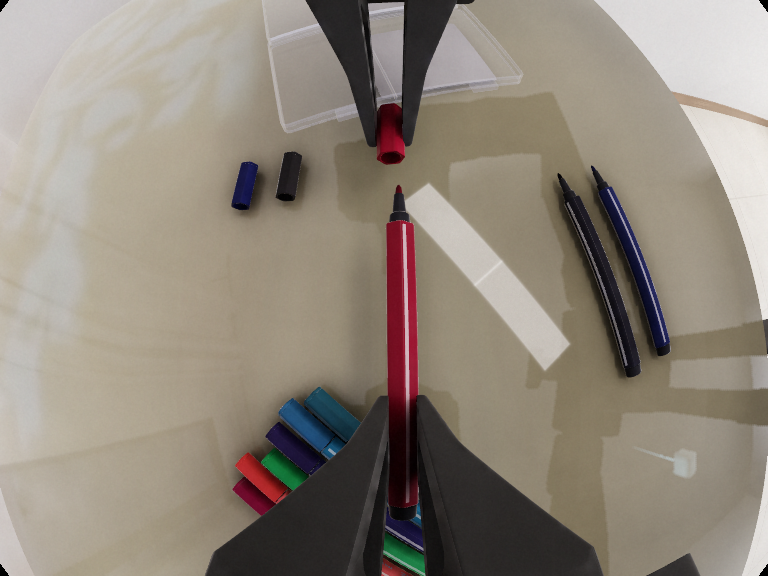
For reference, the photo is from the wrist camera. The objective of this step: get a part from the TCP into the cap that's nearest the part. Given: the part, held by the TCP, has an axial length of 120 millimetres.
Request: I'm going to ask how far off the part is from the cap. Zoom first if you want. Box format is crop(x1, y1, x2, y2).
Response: crop(340, 140, 490, 290)
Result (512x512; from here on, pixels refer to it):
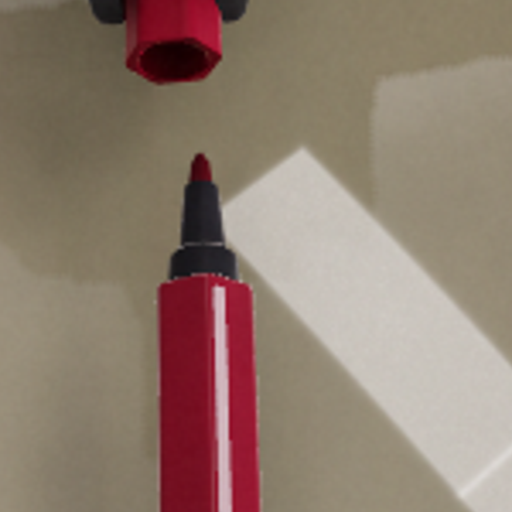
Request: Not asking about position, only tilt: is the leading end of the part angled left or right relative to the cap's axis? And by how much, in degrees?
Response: 0°
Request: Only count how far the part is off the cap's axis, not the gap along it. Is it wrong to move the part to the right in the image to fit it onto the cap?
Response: Yes
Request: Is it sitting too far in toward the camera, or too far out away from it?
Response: Too far in toward the camera
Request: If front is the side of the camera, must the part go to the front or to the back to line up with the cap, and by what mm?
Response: To the back, 2.2 mm.
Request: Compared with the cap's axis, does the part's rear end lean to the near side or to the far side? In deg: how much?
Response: 3° to the near side
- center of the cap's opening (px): (173, 61)
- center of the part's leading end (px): (200, 152)
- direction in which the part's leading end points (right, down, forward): [-0.01, -0.97, 0.23]
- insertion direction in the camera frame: [-0.01, -0.98, 0.18]
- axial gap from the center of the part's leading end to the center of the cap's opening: 13.7 mm
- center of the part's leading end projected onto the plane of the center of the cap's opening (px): (197, 51)
